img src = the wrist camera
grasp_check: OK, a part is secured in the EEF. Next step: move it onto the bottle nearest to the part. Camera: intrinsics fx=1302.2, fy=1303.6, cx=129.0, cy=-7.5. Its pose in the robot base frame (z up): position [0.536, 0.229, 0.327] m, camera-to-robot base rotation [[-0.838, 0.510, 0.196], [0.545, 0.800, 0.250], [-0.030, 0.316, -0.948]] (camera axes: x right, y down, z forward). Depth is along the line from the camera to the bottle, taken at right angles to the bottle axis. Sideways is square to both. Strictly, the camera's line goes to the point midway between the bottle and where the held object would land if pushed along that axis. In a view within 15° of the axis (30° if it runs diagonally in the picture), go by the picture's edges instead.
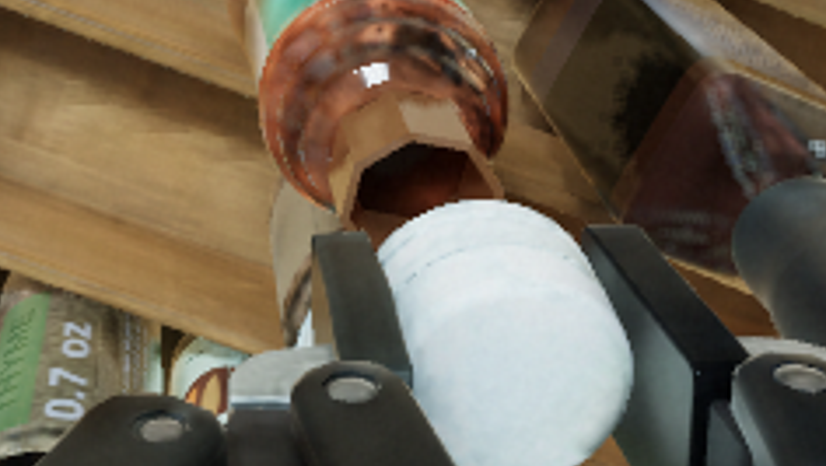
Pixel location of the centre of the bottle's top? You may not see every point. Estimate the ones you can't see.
(421, 206)
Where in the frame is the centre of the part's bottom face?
(474, 301)
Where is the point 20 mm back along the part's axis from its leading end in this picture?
(513, 394)
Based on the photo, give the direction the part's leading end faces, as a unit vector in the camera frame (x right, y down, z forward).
[0.03, -0.30, 0.95]
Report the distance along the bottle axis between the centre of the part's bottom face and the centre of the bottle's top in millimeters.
27 mm
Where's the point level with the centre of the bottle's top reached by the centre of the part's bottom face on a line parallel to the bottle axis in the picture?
(434, 202)
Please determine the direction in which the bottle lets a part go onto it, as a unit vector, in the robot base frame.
[0.00, 0.00, -1.00]
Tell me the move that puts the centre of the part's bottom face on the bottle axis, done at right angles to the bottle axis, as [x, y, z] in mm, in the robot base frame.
[1.9, -0.5, 0.0]
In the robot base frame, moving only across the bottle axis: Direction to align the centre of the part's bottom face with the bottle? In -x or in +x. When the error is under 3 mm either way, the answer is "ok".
ok
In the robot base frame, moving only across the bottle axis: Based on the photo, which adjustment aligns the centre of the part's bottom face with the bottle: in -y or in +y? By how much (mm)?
0 mm
